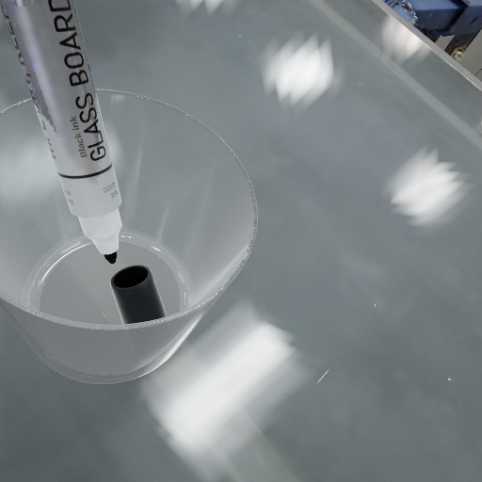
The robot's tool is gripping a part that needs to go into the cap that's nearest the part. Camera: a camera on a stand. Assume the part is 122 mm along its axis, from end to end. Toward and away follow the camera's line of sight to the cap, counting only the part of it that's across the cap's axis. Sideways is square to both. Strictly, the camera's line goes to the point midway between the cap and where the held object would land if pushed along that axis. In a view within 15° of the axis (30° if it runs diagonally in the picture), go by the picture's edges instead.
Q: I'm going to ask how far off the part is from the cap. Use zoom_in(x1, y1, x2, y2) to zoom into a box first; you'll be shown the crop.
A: zoom_in(10, 150, 190, 330)
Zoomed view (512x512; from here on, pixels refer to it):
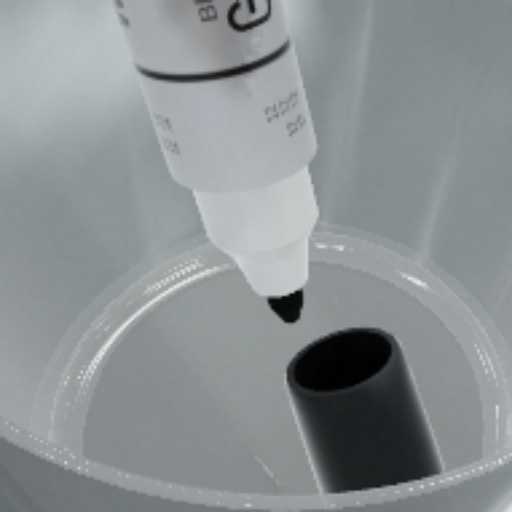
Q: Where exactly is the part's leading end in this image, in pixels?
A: [292, 321]
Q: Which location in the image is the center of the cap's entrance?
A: [342, 360]
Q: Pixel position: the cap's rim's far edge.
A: [333, 336]
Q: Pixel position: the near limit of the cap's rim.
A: [352, 386]
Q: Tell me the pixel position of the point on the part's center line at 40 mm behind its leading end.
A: [206, 23]
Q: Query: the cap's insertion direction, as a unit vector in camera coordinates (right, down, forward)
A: [0.10, 0.84, 0.53]
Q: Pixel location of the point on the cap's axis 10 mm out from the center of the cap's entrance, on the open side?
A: [322, 300]
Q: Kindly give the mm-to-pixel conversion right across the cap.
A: 7.6
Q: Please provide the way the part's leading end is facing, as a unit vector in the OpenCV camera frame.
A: [0.01, 0.81, 0.59]
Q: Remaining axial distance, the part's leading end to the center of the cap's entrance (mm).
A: 11 mm
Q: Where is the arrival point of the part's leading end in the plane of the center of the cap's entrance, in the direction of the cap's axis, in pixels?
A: [317, 390]
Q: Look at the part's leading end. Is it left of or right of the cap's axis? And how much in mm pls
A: left, 4 mm
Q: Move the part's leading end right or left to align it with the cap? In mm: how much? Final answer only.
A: right, 4 mm
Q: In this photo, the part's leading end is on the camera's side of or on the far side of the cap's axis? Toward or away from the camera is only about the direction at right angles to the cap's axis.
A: camera's side
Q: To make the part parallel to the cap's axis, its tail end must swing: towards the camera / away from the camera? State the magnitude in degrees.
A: away, 6.3 degrees
